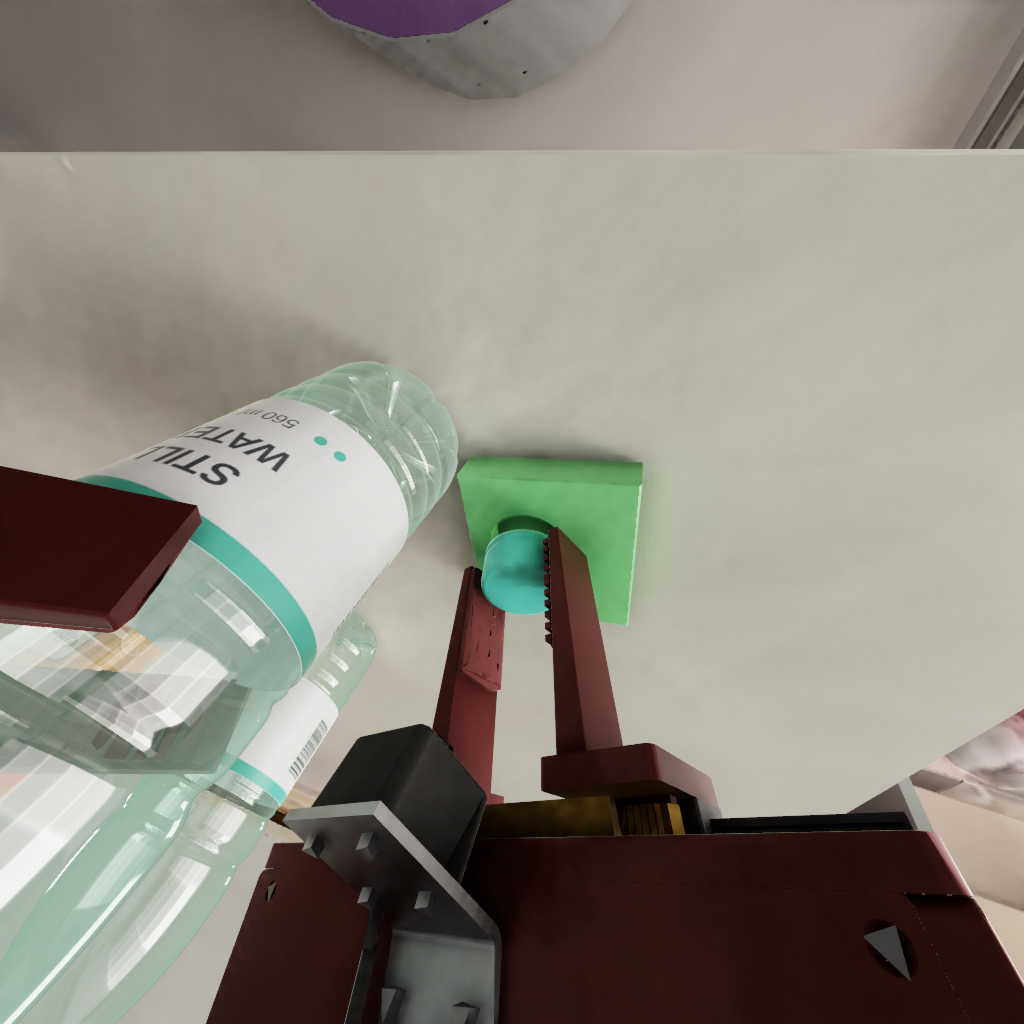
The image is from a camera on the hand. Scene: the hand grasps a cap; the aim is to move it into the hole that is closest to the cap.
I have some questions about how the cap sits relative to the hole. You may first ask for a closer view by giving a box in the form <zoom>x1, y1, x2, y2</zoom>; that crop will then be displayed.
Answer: <zoom>440, 490, 600, 650</zoom>
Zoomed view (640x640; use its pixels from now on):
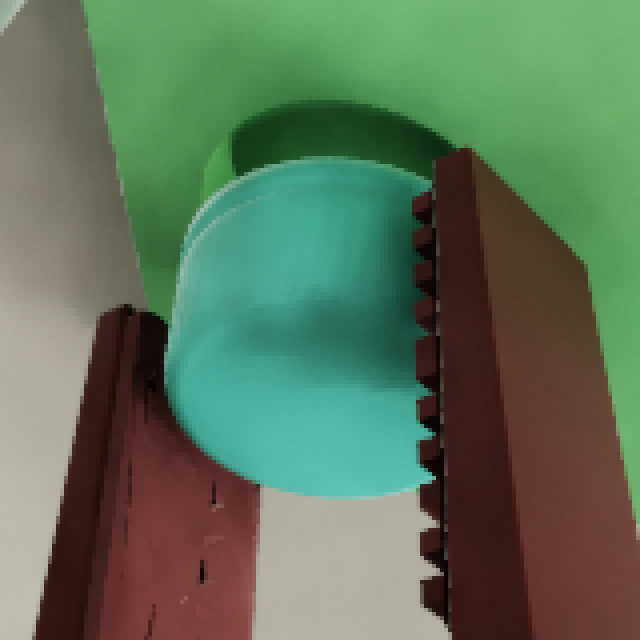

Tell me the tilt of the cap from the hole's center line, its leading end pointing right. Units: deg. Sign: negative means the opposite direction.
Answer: -11

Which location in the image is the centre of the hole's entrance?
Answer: [353, 230]

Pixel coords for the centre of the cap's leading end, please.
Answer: [339, 275]

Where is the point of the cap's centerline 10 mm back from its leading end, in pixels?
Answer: [332, 349]

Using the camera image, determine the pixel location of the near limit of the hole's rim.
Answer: [396, 113]

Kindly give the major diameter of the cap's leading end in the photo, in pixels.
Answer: 319

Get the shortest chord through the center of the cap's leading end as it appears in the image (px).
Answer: 218

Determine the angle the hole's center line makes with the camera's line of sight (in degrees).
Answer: 43

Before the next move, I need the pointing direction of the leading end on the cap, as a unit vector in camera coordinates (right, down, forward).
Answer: [0.10, -0.64, 0.76]

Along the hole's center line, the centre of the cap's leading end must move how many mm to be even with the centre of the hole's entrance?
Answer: 7 mm

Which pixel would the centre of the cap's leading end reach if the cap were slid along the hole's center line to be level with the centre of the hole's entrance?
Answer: [355, 233]

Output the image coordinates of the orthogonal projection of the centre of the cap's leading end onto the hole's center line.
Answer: [337, 272]

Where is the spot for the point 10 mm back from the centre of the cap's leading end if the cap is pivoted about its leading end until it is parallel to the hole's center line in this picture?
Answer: [314, 342]
